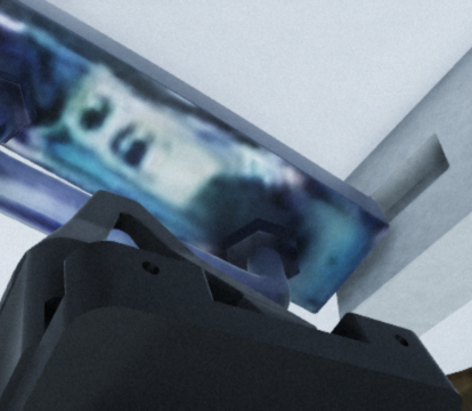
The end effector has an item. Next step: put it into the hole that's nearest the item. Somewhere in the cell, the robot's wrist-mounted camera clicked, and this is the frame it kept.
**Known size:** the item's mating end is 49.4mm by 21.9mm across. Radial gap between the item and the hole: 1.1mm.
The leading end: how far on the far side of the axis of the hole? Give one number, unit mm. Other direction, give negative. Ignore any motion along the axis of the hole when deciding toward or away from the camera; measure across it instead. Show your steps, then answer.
Leading end at [348, 259], hole at [395, 193]
Gap along the axis ≈ 2.8 mm
Pushed straight in, it lands at [354, 262]
Its miss has a component of 0.6 px away from the camera
Scale that way ≈ 1.29 px/mm
Offset = 0.6 / 1.29 = 0.5 mm
Final answer: 0.5
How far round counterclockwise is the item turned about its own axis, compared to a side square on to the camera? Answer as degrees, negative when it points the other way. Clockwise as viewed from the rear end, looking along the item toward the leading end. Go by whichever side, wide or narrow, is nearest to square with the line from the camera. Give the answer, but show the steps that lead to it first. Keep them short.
Across its leading end, its midline runs from [314, 301] to [385, 214]
Square to the camera, that would run from [319, 310] to [378, 208]
So it's rolled about 21° clockwise
Final answer: -21
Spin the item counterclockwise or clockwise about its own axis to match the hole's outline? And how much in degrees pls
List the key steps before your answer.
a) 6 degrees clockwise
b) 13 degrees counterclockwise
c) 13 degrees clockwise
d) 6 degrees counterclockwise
Across its leading end, its midline runs from [314, 301] to [385, 214]
Matched to the hole, that would run from [314, 293] to [388, 222]
So it's rolled about 13° counterclockwise
Final answer: c
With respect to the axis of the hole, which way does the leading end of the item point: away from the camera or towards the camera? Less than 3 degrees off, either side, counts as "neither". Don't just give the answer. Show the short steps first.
If it were straight, the item would be seen about 60° from end-on
It's seen about 66° from end-on
Its rear end leans 66 - 60 = 6° away from the camera, so its leading end points towards the camera
Final answer: towards
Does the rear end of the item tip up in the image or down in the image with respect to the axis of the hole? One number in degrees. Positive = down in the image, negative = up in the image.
-1
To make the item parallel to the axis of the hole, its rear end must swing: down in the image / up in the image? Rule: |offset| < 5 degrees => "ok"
ok
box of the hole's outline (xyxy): [350, 131, 450, 251]
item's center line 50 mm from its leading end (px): [245, 202]
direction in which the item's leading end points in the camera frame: [0.87, 0.47, 0.14]
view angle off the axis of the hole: 60 degrees
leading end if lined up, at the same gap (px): [389, 190]
